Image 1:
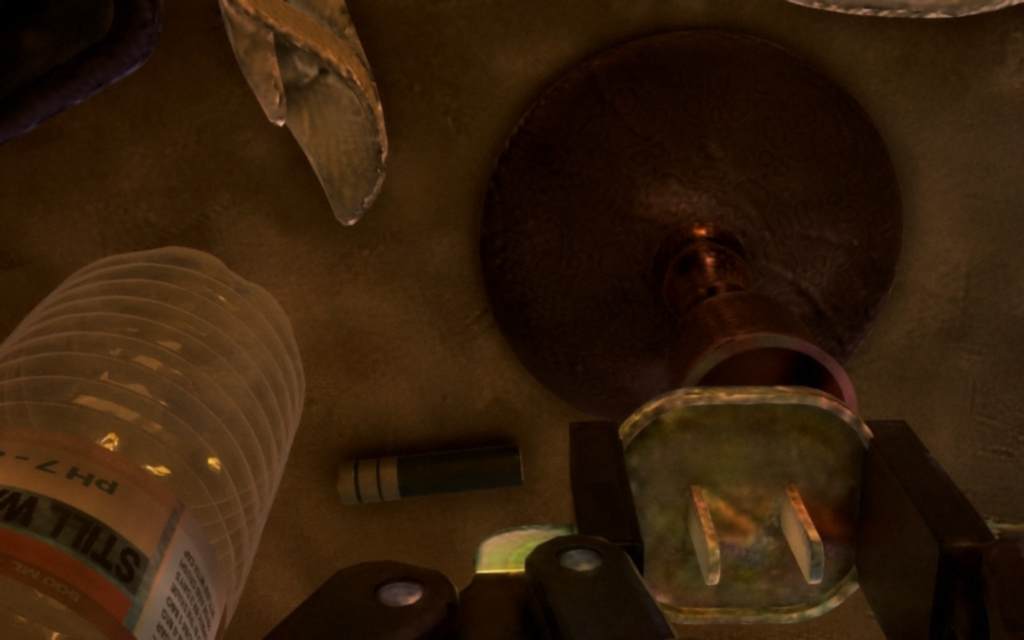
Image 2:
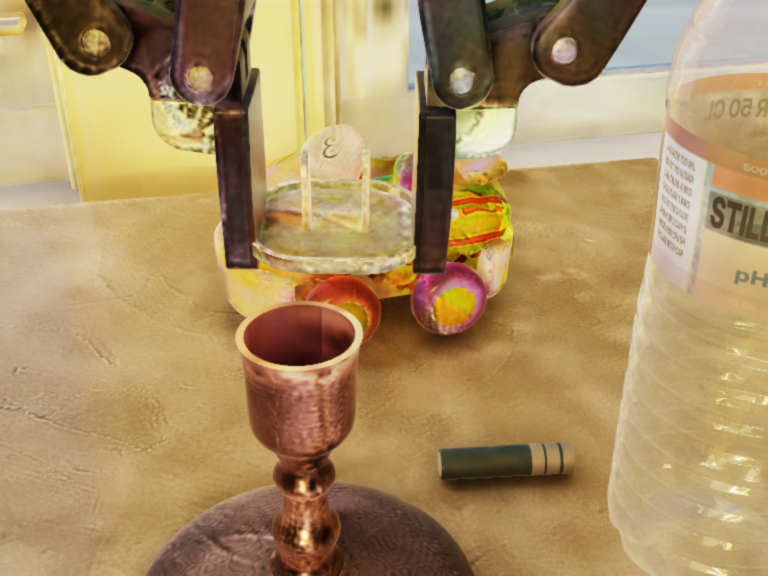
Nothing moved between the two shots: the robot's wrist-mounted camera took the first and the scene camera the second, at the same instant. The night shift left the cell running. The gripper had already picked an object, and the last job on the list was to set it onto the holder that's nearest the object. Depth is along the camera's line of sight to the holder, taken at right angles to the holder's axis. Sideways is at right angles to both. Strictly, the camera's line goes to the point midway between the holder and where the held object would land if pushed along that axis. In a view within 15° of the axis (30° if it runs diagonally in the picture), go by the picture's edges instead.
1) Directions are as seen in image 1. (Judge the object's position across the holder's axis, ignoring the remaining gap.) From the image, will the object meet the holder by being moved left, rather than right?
No

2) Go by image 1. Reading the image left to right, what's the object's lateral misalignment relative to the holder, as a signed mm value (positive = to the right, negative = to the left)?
-7.7 mm

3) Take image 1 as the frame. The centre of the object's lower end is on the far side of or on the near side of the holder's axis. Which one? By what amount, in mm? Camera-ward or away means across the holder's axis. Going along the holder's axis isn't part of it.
5.3 mm to the near side

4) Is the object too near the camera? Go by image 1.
Yes

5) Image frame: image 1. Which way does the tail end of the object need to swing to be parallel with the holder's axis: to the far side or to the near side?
Far side

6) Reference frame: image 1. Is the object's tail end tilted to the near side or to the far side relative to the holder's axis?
Near side

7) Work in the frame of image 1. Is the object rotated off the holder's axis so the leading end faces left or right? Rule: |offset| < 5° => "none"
none

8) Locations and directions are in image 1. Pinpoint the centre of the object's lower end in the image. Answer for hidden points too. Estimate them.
(738, 501)

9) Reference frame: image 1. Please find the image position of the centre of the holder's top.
(764, 421)

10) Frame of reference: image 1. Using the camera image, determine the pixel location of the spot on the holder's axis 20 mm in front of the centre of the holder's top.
(791, 484)

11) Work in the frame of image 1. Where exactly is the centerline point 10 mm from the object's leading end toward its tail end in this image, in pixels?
(752, 535)

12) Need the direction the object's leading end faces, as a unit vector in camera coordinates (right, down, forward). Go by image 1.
[0.00, -0.30, 0.96]

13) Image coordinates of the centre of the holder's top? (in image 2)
(299, 333)

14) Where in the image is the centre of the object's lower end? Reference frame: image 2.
(336, 230)

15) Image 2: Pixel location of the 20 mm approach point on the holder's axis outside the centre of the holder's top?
(296, 258)

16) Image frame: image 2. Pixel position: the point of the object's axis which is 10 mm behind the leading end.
(336, 190)

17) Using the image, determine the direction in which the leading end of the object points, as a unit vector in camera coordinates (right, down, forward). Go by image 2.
[-0.01, 0.82, 0.58]

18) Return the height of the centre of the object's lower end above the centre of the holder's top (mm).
28.0

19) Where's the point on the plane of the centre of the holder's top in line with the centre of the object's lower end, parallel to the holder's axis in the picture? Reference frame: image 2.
(338, 339)

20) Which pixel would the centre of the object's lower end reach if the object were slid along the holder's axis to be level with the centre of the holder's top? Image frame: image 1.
(707, 411)
